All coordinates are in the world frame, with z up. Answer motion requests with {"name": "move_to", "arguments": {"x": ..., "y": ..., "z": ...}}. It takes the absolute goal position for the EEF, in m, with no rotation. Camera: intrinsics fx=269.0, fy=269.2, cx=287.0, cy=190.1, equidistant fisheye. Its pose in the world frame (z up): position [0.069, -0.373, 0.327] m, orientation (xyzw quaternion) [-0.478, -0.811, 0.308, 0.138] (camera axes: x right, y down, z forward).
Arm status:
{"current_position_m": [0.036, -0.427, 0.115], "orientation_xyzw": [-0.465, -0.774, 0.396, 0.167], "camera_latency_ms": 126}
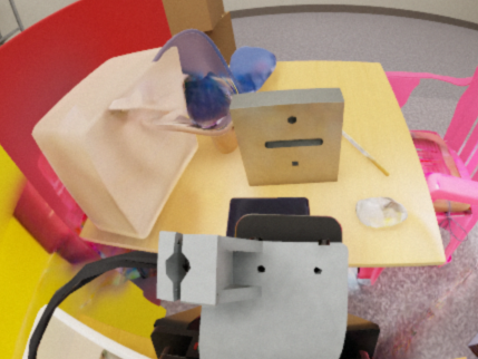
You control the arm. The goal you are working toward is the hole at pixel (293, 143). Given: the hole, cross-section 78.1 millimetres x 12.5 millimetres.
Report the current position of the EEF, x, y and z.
[0.036, -0.427, 0.115]
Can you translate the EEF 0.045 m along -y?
{"name": "move_to", "arguments": {"x": 0.036, "y": -0.472, "z": 0.115}}
